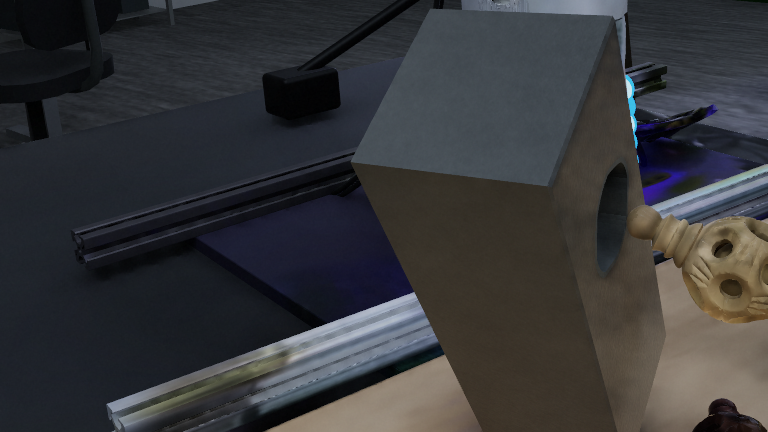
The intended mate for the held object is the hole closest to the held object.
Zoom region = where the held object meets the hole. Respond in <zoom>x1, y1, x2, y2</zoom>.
<zoom>468, 40, 768, 340</zoom>
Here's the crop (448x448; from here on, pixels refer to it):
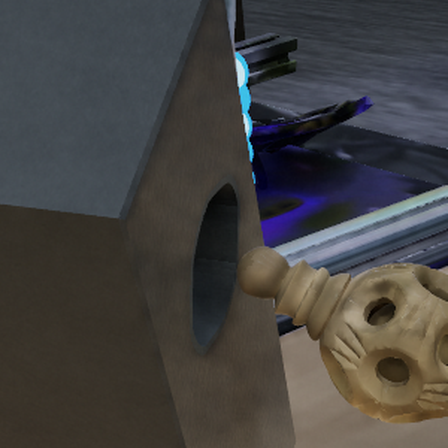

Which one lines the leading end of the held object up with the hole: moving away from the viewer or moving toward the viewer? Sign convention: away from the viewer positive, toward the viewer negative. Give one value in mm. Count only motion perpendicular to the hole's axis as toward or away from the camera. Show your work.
Leading end at (240, 261), hole at (215, 264)
Gap along the axis ≈ 2.8 mm
Pushed straight in, it lands at (221, 259)
Its miss has a component of 4.3 px away from the viewer
Scale that way ≈ 1.75 px/mm
Offset = 4.3 / 1.75 = 2.5 mm
Answer: -2.5

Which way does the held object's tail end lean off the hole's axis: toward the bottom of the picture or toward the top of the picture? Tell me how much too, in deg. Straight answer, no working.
Down, 19 degrees

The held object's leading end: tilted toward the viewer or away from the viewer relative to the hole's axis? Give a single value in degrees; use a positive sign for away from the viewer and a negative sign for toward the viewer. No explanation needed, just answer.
-10
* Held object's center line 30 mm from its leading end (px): (437, 358)
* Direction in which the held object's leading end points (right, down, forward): [-0.85, -0.45, 0.28]
